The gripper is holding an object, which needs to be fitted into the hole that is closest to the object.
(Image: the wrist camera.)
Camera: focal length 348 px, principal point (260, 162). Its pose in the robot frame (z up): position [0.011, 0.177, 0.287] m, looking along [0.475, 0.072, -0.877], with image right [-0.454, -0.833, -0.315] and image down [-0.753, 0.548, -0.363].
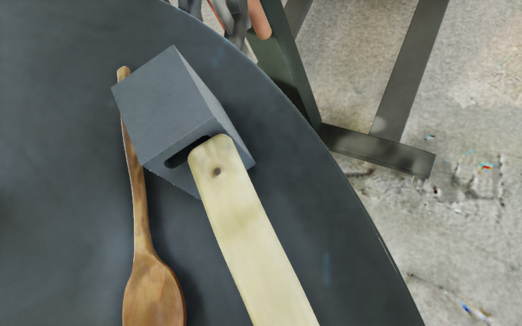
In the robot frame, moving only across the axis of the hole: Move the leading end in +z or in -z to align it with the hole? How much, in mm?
1 mm -z

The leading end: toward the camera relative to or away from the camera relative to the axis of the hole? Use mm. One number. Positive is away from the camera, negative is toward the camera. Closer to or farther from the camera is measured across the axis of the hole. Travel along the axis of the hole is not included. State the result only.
-4

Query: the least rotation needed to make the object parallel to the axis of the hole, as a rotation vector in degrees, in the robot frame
[0, 0, 3]

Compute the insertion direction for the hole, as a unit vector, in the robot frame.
[1.00, 0.00, 0.00]

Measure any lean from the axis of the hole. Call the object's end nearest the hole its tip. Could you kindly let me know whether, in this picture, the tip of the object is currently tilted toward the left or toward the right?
The tip is tilted toward the right.

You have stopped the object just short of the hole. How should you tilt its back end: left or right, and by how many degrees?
Right, 3°

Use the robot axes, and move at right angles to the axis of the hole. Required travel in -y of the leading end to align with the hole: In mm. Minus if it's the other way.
-11

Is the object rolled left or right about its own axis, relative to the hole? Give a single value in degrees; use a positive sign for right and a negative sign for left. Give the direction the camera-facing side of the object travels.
1
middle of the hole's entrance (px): (188, 152)
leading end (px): (207, 143)
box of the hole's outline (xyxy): [163, 135, 213, 168]
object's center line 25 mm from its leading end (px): (224, 183)
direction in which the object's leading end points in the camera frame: [-0.40, -0.78, 0.47]
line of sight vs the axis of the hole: 55°
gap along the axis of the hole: 2 mm
